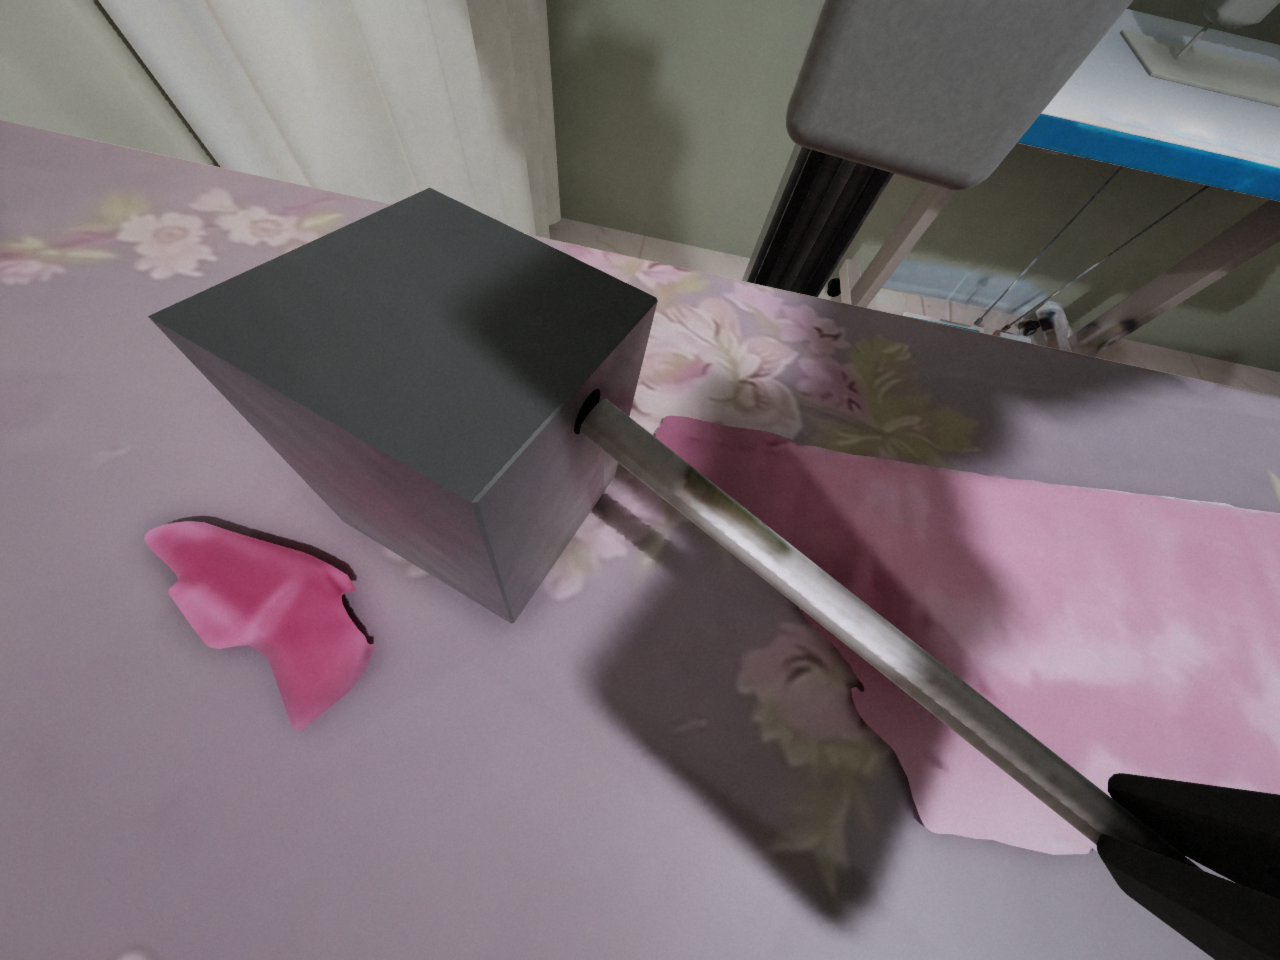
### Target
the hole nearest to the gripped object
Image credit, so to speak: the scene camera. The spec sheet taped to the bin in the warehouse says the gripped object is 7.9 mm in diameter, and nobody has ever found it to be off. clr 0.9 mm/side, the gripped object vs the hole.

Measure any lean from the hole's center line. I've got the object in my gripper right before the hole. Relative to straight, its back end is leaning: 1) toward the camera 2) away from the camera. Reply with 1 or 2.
2

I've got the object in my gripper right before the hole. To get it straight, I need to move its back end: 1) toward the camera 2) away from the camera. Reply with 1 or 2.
1

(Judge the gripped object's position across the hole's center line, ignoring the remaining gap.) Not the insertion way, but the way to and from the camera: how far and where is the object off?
2 mm too close to the camera

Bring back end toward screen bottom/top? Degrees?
Toward screen top, 10°

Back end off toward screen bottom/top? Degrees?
Toward screen bottom, 10°

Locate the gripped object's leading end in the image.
(593, 415)

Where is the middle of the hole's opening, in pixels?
(587, 411)

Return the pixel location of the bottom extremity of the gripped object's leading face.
(580, 432)

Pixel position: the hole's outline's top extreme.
(599, 389)

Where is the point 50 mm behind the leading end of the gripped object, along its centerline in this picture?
(808, 586)

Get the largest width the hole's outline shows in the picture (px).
50 px

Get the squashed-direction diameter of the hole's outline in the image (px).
15 px

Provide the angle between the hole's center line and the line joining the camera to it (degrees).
73°

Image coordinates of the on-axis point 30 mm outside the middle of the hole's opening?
(728, 486)

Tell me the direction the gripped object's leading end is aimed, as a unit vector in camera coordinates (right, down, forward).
[-0.78, -0.62, 0.05]

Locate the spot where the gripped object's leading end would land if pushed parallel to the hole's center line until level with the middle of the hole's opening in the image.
(584, 410)
